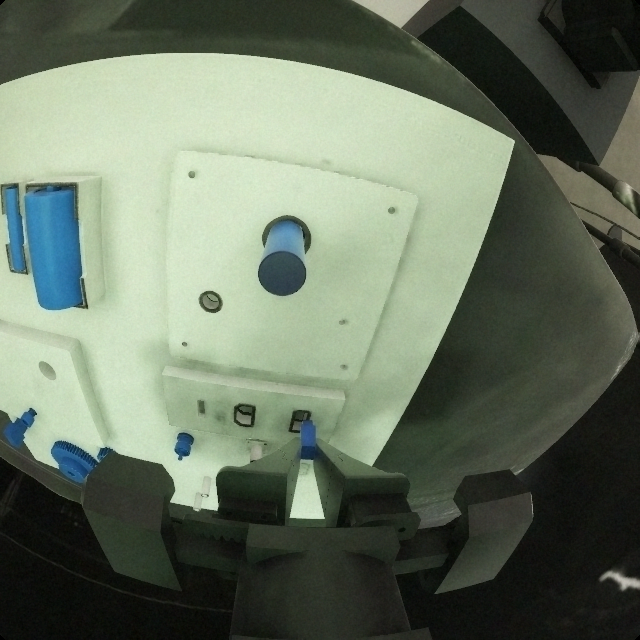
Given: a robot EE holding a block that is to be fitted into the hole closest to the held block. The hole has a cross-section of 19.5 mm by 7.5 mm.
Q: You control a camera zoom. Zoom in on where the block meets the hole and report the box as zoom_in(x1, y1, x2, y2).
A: zoom_in(250, 380, 350, 480)
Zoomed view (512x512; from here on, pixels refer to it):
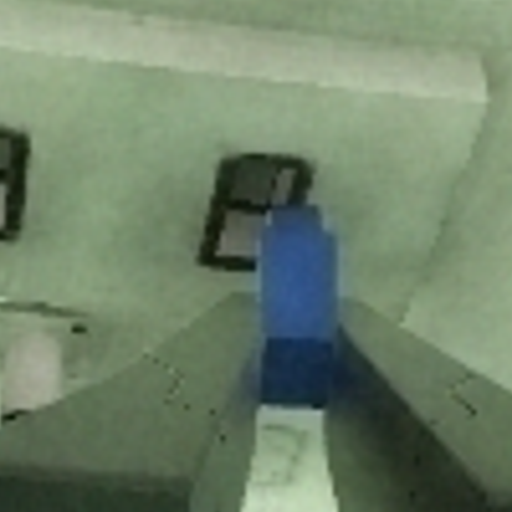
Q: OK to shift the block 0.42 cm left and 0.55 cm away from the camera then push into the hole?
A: Not yet. That move goes the wrong way. Tilt the block's back end 23° away from the camera, pivoting on its leading end. Turn it 5° clockwise, as seen from its back end. Move the block 0.42 cm left and 0.55 cm toward the camera. Then guide it straight in.
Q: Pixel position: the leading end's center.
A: (289, 267)
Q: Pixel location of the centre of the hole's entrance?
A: (254, 215)
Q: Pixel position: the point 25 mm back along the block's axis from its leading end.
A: (295, 366)
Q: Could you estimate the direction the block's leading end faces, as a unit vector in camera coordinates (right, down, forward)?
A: [-0.07, -0.13, 0.99]
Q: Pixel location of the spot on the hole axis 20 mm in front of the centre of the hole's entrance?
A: (259, 338)
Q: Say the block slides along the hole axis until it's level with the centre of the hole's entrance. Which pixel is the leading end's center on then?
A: (288, 240)
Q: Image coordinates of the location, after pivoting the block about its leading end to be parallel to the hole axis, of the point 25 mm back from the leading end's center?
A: (299, 425)
